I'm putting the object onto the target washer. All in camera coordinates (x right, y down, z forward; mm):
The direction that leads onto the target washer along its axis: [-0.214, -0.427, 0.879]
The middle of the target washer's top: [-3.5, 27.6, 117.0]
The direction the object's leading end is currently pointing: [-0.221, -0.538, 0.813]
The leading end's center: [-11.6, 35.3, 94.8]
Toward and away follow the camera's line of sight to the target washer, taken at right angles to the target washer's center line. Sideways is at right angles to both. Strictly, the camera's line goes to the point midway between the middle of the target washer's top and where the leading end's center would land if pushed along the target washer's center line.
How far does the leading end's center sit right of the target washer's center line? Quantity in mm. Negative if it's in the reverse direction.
-12.4
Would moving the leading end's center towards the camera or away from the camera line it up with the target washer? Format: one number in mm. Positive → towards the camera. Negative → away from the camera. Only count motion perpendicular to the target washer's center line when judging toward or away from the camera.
-4.5
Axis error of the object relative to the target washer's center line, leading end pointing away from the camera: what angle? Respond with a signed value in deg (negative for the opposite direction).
-7.4
